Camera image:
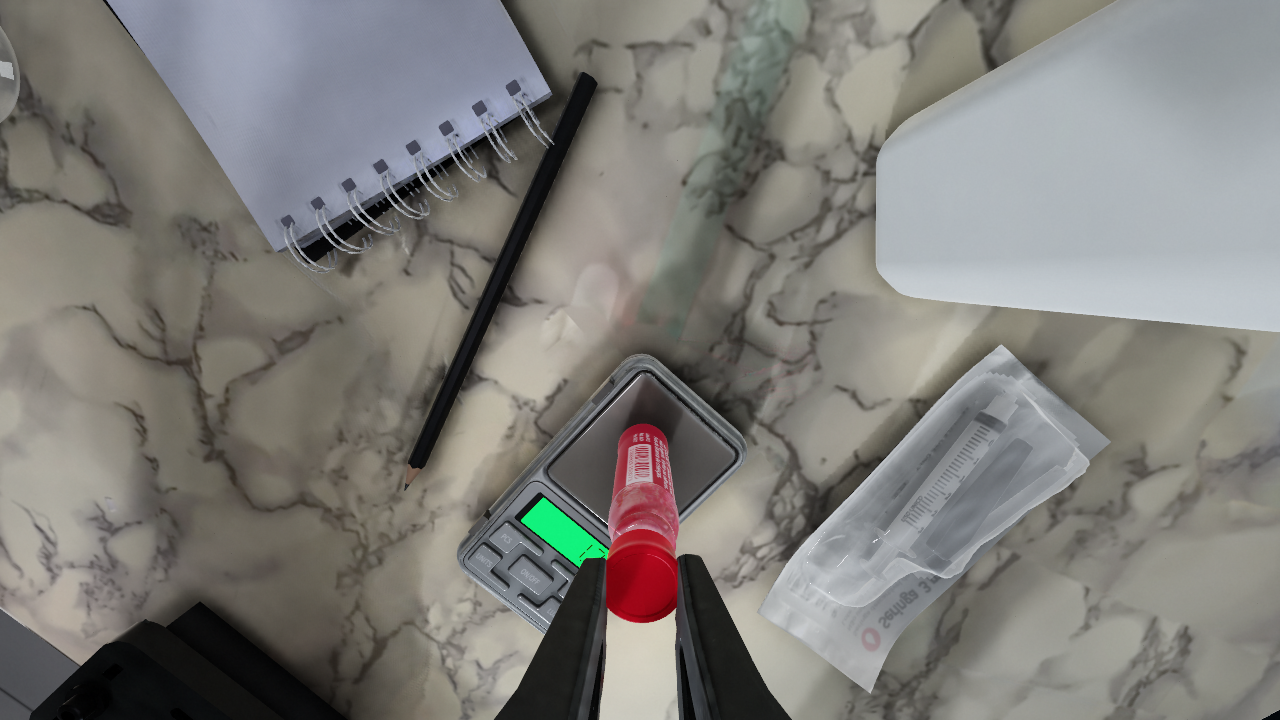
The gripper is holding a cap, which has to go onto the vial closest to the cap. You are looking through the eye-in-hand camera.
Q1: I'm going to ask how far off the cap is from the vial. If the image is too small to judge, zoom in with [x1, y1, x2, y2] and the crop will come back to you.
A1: [590, 460, 720, 590]
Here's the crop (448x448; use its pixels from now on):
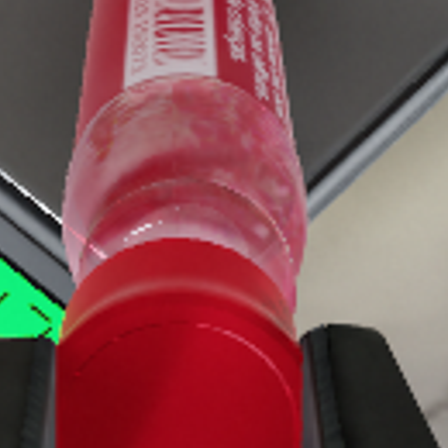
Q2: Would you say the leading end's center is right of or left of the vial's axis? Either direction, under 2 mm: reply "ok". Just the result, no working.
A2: ok
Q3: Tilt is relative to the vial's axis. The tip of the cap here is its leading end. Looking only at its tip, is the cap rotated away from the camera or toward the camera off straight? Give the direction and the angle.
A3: Away from the camera, 4°
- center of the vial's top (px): (185, 304)
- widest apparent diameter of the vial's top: 223 px
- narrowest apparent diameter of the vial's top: 197 px
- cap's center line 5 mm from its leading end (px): (178, 392)
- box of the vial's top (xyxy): [74, 205, 296, 402]
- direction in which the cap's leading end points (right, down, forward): [0.00, -0.15, 0.99]
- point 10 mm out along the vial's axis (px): (186, 405)
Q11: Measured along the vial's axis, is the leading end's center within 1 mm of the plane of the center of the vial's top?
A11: no
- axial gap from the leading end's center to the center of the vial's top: 0.39 cm
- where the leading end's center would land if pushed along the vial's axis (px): (178, 308)
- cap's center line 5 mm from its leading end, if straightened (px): (178, 397)
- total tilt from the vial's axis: 4°
